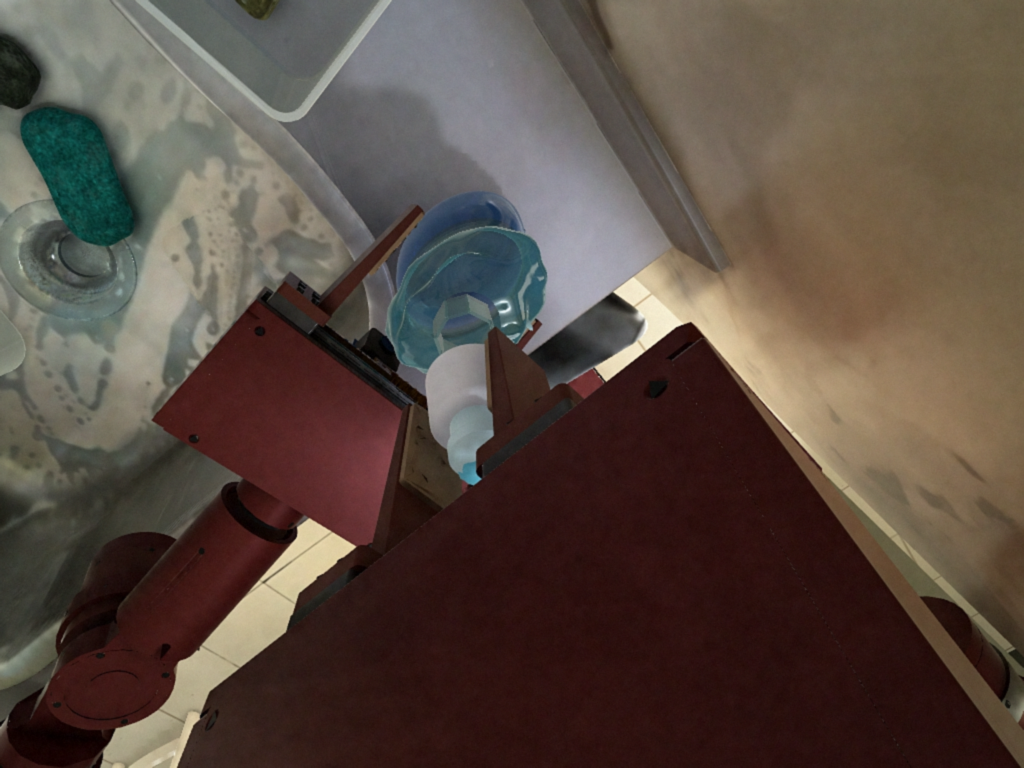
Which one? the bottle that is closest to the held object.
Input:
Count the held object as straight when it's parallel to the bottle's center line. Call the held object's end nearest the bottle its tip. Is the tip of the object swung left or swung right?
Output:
It's swung left.

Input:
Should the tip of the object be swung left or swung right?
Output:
It should be swung right.

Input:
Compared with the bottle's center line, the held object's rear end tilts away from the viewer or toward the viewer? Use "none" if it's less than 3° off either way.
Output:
away

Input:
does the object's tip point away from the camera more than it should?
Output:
no
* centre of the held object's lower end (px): (471, 381)
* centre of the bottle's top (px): (466, 340)
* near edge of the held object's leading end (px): (466, 344)
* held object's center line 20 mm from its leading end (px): (478, 420)
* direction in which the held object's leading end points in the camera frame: [-0.17, -0.62, 0.77]
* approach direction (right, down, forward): [-0.13, -0.45, 0.89]
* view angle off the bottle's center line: 23°
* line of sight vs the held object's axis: 39°
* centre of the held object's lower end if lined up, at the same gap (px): (472, 382)
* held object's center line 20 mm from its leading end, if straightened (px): (475, 409)
